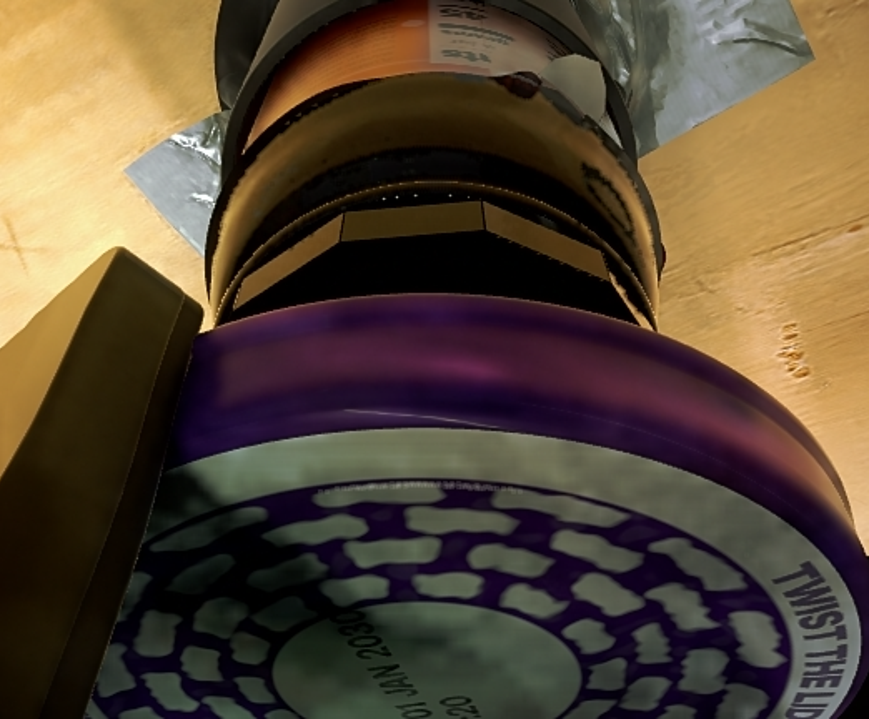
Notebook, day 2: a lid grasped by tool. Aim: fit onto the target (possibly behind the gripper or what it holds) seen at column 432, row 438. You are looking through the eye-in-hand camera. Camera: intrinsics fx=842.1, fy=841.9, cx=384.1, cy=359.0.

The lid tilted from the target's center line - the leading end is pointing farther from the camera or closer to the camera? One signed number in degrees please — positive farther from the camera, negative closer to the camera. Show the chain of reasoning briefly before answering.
Leading end at (425,599)
10 mm back along its center line: (425,716)
If it were straight, that would be at (425,710)
The difference has a component of 7.1 px farther from the camera
At about 7.21 px/mm, that's 7.1 / 7.21 = 1.0 mm
Its tail end leans asin(1.0 / 10) = 6° that way, so its leading end points closer to the camera
So: -6
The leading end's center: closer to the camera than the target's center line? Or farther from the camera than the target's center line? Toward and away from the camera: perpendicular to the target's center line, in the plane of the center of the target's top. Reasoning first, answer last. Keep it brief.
Leading end at (425,599), target at (432,438)
Gap along the axis ≈ 35.7 mm
Pushed straight on, it lands at (425,348)
Its miss has a component of 89.4 px closer to the camera
Scale that way ≈ 6.25 px/mm
Offset = 89.4 / 6.25 = 14.3 mm
So: closer
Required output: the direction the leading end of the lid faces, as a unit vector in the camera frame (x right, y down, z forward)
[0.03, -0.68, 0.73]
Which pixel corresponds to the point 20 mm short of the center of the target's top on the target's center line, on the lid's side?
(433,562)
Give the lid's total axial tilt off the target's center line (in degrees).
6°
